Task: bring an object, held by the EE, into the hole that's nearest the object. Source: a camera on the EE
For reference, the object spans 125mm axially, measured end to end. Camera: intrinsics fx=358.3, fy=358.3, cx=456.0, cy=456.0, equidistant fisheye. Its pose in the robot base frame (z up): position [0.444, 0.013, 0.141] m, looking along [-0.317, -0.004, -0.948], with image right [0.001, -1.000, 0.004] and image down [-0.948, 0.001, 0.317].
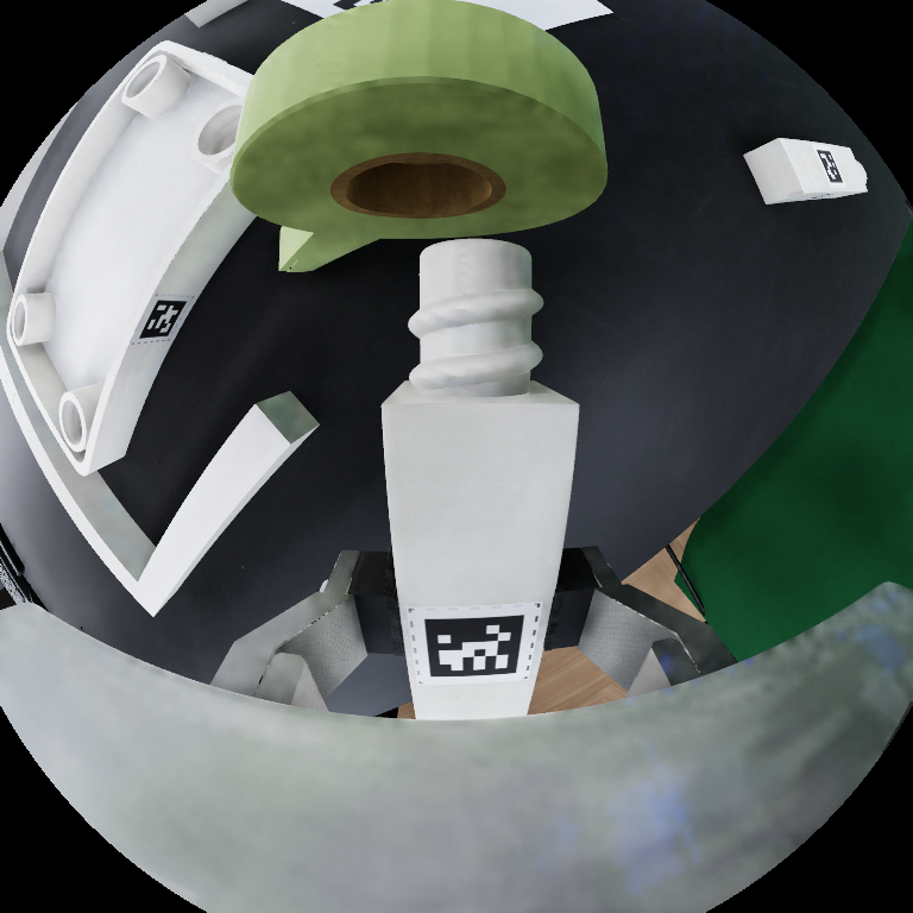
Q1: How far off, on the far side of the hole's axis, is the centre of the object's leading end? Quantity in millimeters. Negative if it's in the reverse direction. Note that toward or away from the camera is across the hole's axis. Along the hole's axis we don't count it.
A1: -4.8
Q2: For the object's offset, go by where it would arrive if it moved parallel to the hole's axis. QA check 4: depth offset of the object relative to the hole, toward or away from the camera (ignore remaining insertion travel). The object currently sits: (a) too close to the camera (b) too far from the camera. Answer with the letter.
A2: a
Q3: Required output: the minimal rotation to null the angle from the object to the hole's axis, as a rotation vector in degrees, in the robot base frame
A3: [0, 0, 0]
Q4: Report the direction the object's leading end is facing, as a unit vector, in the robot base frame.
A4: [1.00, 0.00, 0.00]
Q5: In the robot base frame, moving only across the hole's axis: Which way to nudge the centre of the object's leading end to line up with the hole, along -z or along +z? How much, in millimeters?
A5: 4.5 mm -z
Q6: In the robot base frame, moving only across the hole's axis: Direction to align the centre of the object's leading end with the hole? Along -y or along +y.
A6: +y
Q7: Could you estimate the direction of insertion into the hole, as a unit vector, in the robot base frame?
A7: [1.00, 0.00, 0.00]
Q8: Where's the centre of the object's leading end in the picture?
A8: [475, 251]
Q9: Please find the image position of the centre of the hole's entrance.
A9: [418, 192]
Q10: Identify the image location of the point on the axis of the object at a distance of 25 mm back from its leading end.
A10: [475, 384]
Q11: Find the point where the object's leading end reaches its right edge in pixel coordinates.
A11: [530, 254]
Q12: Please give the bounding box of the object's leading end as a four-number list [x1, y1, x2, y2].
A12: [419, 236, 531, 262]
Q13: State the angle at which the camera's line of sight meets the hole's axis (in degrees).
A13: 66.3
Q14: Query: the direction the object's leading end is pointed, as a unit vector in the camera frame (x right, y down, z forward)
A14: [0.00, -0.95, -0.32]
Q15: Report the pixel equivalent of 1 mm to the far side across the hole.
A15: 1.9
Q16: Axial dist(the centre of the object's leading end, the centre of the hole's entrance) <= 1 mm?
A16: no
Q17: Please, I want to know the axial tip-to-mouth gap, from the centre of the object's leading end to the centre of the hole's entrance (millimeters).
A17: 14.4
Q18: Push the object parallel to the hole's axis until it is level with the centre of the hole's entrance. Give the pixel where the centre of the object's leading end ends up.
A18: [475, 183]
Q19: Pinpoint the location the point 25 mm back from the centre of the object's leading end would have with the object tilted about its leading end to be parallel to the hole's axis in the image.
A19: [475, 384]
